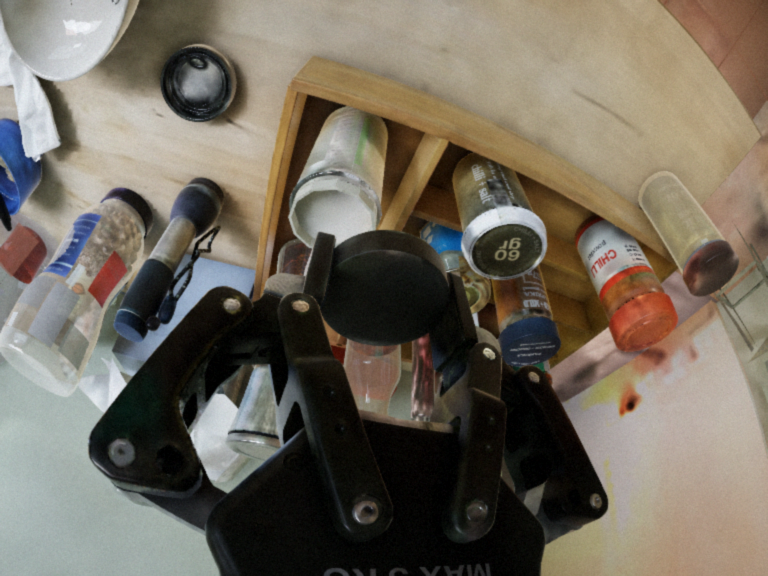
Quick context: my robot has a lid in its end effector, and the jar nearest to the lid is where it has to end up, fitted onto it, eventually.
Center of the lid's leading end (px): [383, 283]
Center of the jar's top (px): [331, 223]
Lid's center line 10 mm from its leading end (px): [384, 300]
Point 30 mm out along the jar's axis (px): [321, 267]
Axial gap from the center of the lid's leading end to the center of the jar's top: 4.33 cm
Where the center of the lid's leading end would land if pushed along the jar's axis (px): [388, 215]

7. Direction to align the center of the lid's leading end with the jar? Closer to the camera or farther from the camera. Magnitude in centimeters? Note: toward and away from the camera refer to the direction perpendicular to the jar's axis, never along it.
Farther, 1.06 cm

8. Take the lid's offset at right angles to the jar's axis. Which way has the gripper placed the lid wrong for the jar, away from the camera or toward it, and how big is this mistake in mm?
Toward the camera, 10.6 mm.

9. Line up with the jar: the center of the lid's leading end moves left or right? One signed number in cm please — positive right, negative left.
-2.66

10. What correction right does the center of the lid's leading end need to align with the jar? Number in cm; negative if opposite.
-2.66

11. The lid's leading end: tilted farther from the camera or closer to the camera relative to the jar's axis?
Farther

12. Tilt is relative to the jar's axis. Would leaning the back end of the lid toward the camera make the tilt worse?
Yes

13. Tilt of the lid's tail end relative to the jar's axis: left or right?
Right

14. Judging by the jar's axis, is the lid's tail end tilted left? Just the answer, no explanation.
No
